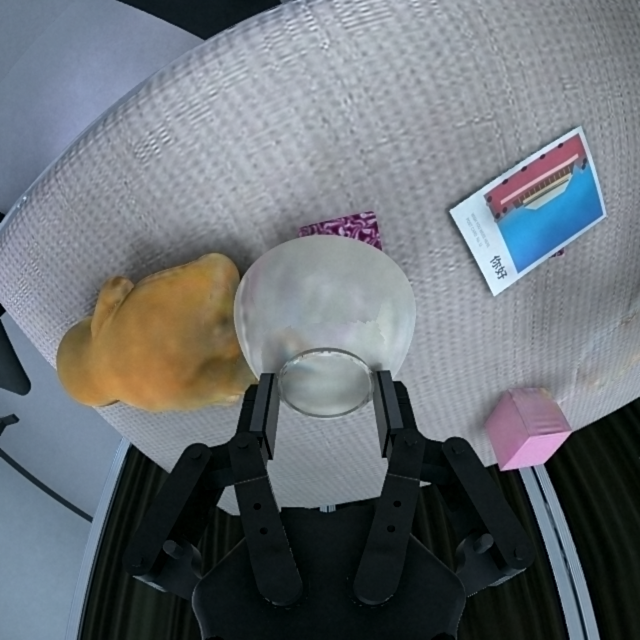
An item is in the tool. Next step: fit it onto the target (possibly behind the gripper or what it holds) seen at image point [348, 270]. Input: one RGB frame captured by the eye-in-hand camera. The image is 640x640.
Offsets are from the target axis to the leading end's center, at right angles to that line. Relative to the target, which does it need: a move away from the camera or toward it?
toward

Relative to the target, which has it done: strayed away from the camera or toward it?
away

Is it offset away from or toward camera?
Away

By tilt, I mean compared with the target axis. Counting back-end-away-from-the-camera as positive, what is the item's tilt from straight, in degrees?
-2 degrees

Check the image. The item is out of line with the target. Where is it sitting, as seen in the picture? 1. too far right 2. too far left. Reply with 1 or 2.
2
